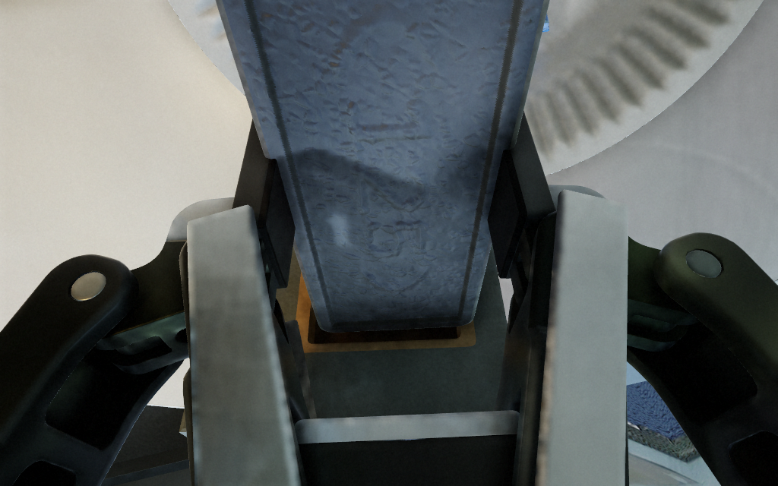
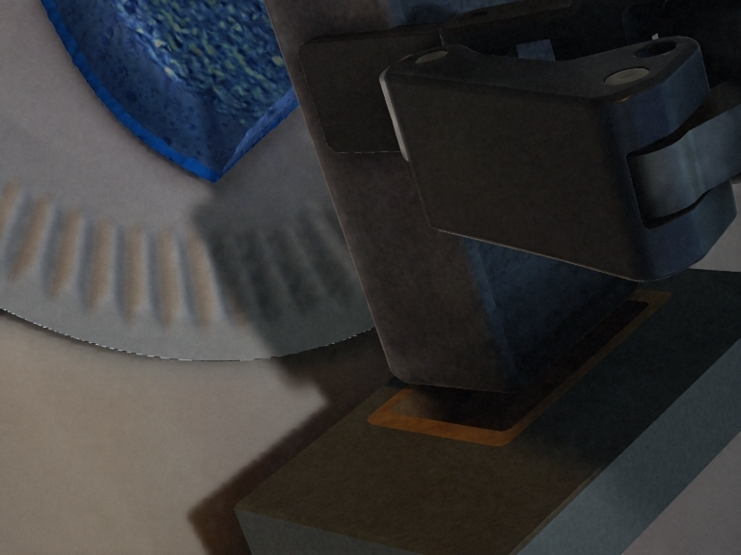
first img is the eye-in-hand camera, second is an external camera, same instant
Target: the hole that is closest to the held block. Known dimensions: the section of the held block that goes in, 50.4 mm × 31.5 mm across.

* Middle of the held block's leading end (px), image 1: [394, 291]
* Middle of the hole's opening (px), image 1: [383, 298]
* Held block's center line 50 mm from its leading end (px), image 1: [390, 191]
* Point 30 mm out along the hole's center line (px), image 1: [377, 249]
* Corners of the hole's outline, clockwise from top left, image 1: [314, 263], [451, 257], [461, 338], [307, 344]
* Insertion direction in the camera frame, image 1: [0.05, 0.59, 0.81]
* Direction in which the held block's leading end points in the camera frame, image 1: [0.03, 0.61, 0.79]
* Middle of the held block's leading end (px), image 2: [523, 337]
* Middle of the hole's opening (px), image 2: [521, 356]
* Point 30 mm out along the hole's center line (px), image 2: [481, 227]
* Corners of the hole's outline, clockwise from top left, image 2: [386, 412], [533, 291], [652, 302], [506, 432]
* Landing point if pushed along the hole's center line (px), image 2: [526, 346]
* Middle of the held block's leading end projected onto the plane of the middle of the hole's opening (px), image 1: [394, 294]
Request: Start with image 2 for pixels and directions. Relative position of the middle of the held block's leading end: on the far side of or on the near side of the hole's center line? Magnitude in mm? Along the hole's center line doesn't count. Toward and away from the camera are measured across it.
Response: Far side, 4.0 mm
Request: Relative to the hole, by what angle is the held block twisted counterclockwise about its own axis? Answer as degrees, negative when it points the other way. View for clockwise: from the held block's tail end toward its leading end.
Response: 1
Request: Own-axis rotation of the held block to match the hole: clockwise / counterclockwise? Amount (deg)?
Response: Clockwise, 1°
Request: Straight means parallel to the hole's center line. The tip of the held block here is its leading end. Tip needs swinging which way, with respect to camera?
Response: Away from the camera.
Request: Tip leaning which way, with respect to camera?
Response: Toward the camera.
